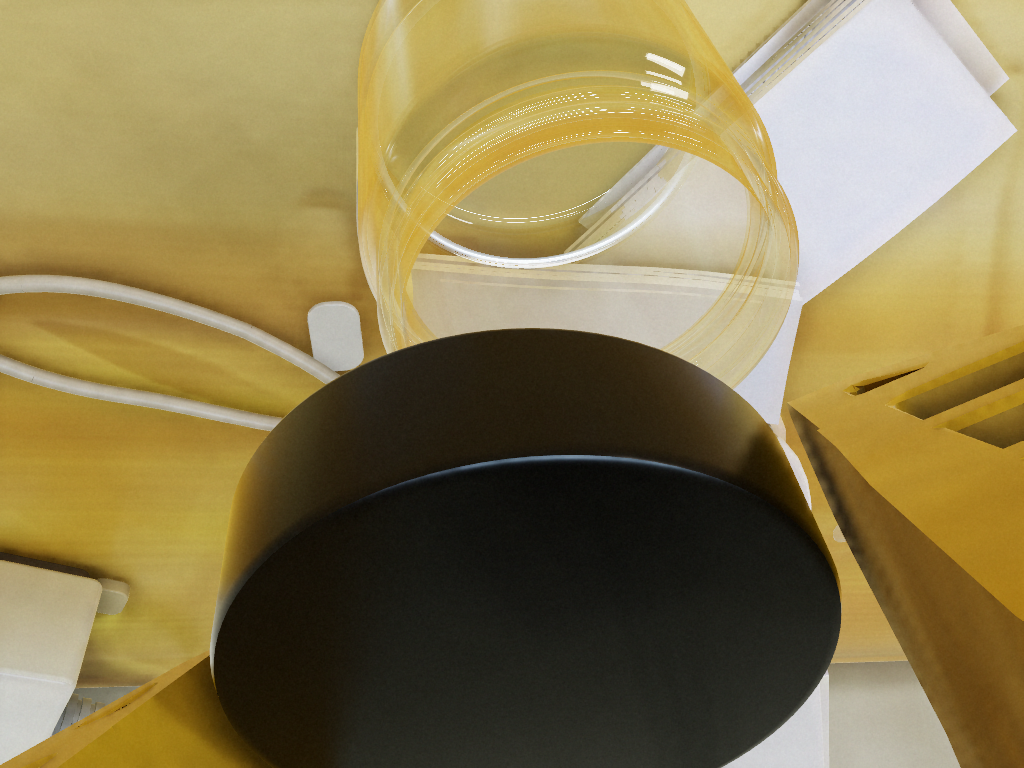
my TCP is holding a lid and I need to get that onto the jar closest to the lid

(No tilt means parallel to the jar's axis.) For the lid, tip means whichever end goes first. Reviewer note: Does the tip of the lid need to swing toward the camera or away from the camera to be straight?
The tip needs to swing 3° toward the camera.

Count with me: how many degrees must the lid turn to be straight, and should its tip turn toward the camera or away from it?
3 degrees, toward the camera.

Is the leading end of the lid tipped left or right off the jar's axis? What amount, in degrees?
0°

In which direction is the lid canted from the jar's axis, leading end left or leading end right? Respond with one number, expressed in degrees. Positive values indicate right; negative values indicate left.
0

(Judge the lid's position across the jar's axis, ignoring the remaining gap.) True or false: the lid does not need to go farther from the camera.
True

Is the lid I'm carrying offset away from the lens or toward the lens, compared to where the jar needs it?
It's offset away from the lens.
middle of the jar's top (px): [593, 314]
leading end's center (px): [517, 544]
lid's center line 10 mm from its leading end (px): [530, 640]
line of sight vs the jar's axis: 41°
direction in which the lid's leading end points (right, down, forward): [-0.10, -0.65, 0.76]
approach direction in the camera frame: [-0.12, -0.68, 0.72]
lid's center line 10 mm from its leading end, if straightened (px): [532, 643]
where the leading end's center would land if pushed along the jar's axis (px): [488, 354]
